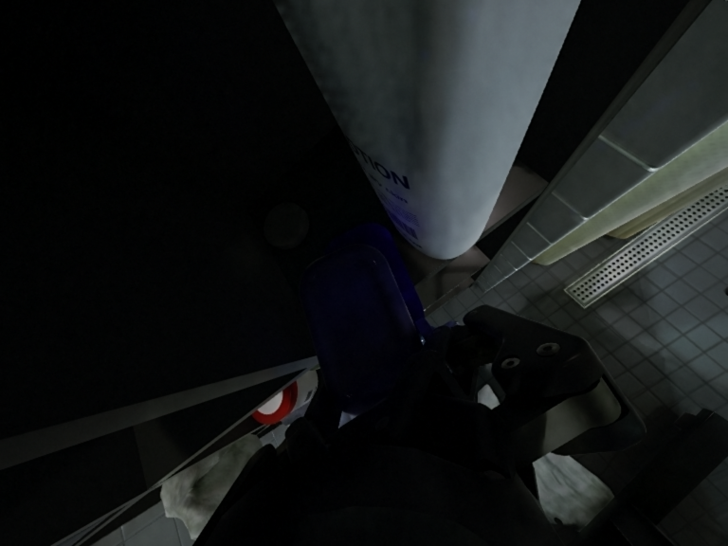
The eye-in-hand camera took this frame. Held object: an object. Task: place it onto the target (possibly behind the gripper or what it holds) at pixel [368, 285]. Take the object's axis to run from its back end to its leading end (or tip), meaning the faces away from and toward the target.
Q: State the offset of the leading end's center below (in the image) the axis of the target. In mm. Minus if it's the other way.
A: 29.9

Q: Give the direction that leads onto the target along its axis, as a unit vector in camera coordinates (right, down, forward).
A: [0.32, 0.19, 0.93]

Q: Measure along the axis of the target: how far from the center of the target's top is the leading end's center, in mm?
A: Can't tell exactly from this far: probably 20 to 41 mm. A closer look would settle it.

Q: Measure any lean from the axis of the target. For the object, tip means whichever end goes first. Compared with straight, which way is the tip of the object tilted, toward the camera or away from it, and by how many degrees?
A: Away from the camera, 6°

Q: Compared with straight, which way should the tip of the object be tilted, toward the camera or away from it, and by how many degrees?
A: Toward the camera, 6°

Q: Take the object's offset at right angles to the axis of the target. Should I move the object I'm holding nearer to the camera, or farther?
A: I should move it farther.

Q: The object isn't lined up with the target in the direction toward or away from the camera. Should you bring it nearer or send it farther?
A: Farther

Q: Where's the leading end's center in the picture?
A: (358, 323)

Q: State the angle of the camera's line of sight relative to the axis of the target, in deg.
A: 19

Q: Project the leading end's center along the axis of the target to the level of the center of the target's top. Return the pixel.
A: (373, 323)

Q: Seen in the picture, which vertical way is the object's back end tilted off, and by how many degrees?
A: Up, 2°

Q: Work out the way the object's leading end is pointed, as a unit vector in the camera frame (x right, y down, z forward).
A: [0.22, 0.21, 0.95]

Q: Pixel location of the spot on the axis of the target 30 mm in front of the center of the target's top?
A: (356, 279)
